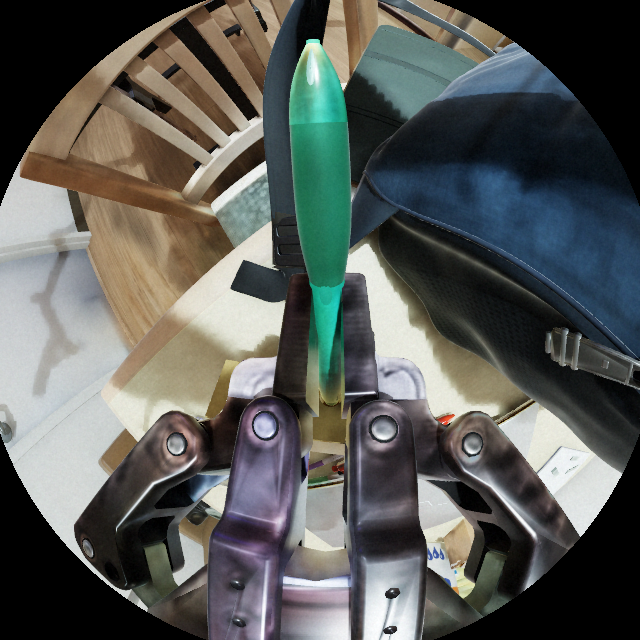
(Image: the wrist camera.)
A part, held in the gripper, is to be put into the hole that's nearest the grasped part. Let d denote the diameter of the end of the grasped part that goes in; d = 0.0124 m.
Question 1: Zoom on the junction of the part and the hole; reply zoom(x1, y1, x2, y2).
zoom(270, 350, 370, 450)
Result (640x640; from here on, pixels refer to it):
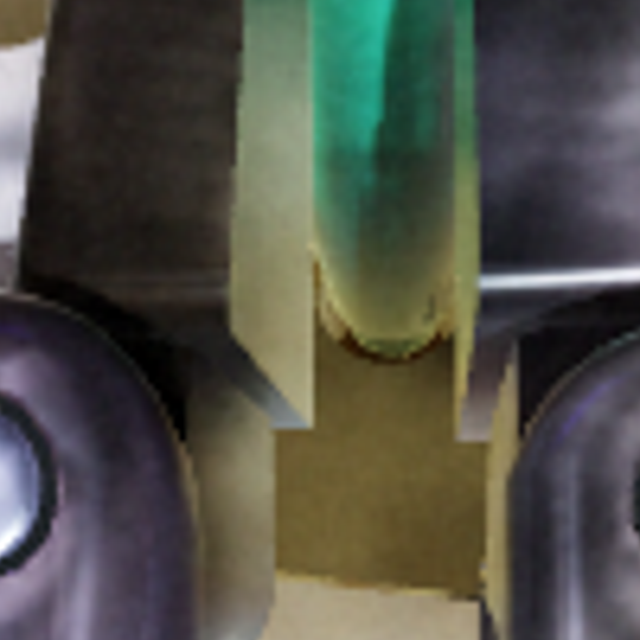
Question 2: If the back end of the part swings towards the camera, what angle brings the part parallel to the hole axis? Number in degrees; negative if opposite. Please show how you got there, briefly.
If it were straight, the part would be seen about 21° from end-on
It's seen about 21° from end-on
Its back end leans 21 - 21 = 0°
So: 0
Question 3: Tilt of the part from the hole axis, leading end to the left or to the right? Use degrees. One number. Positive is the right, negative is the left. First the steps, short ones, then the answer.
Leading end at (393, 318)
30 mm back along its center line: (388, 166)
If it were straight, that would be at (390, 166)
The difference has a component of 2.0 px to the left
At about 14.04 px/mm, that's 2.0 / 14.04 = 0.1 mm
Its back end leans asin(0.1 / 30) = 0° that way
So: 0
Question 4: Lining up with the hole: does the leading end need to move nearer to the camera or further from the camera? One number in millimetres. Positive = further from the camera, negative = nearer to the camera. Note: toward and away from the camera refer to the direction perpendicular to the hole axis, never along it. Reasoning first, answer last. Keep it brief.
Leading end at (393, 318), hole at (390, 296)
Gap along the axis ≈ 3.7 mm
Pushed straight in, it lands at (393, 333)
Its miss has a component of 37.0 px nearer to the camera
Scale that way ≈ 10.01 px/mm
Offset = 37.0 / 10.01 = 3.7 mm
So: 3.7
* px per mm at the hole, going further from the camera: 9.9
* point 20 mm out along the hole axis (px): (388, 203)
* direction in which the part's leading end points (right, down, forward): [0.05, 0.66, 0.75]
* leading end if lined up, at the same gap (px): (390, 281)
